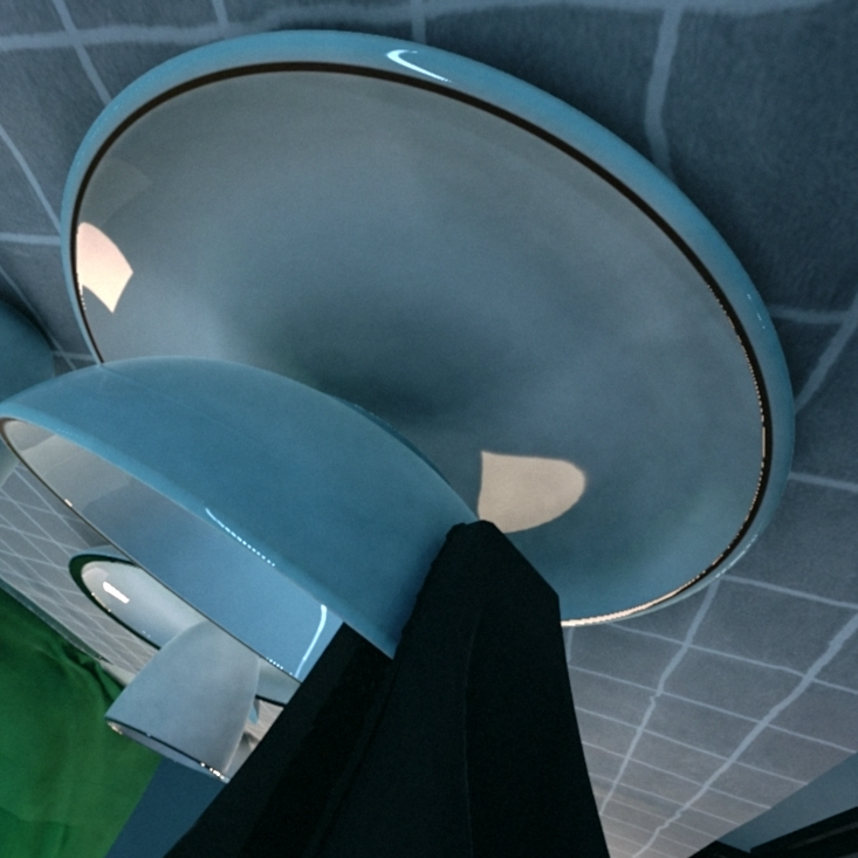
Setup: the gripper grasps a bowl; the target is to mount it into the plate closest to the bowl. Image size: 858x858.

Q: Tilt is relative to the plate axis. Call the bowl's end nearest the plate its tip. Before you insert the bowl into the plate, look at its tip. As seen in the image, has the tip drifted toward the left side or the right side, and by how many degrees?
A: The right side, 8 degrees
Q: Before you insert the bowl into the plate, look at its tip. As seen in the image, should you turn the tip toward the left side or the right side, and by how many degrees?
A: The left side, 8 degrees
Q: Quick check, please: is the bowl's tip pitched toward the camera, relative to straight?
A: Yes
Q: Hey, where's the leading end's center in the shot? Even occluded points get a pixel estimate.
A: [364, 471]
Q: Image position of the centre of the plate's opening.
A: [379, 445]
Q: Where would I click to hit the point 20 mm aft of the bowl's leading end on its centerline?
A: [318, 534]
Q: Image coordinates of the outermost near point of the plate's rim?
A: [541, 140]
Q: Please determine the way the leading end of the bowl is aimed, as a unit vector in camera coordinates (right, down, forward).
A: [0.51, -0.72, 0.47]
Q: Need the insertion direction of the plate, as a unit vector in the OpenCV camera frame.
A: [0.35, -0.72, 0.60]
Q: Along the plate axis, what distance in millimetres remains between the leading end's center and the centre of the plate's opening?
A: 9.2 mm
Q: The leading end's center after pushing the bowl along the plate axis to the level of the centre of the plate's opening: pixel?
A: [378, 444]
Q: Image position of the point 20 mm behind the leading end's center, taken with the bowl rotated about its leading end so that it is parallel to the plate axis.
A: [330, 535]
